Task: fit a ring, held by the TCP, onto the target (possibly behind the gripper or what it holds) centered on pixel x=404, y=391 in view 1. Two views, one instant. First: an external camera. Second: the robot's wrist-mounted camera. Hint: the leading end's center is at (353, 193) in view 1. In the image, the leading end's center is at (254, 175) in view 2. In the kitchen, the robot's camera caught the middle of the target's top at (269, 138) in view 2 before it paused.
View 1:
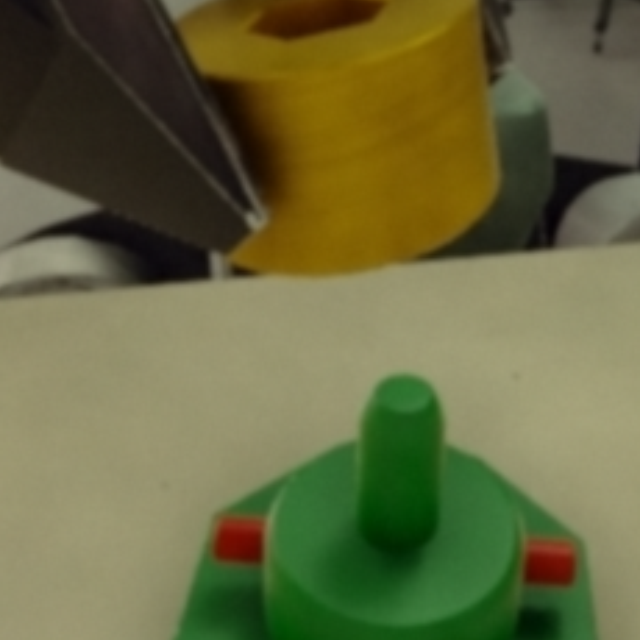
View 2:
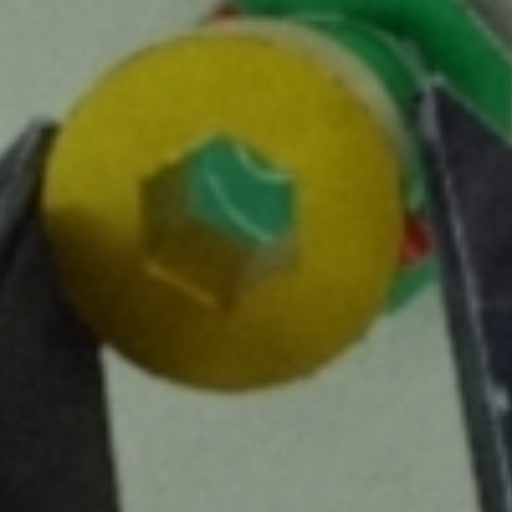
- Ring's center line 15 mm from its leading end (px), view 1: (321, 34)
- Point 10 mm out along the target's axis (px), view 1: (409, 308)
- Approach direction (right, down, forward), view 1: [-0.06, 0.91, 0.40]
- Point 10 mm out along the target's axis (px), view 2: (240, 141)
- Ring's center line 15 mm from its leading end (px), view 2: (224, 215)
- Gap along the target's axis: 23 mm
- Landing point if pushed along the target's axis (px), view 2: (321, 162)
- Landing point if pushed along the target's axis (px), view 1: (347, 404)

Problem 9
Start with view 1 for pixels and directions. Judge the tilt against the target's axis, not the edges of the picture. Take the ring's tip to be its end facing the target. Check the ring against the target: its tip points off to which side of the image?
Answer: Right

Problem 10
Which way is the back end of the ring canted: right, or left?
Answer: It's canted left.

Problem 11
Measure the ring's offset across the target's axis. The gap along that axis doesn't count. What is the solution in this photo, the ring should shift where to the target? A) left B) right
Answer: B

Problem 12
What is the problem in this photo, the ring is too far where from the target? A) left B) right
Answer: A

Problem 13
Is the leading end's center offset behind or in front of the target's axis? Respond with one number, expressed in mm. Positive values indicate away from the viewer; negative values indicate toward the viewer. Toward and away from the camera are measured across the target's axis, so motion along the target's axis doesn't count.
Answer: -2

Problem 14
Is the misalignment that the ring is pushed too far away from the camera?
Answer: No

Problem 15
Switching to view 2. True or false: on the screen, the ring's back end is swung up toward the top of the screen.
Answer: False

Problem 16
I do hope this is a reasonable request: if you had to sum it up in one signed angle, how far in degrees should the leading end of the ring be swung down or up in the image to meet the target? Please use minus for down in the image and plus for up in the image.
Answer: -9°
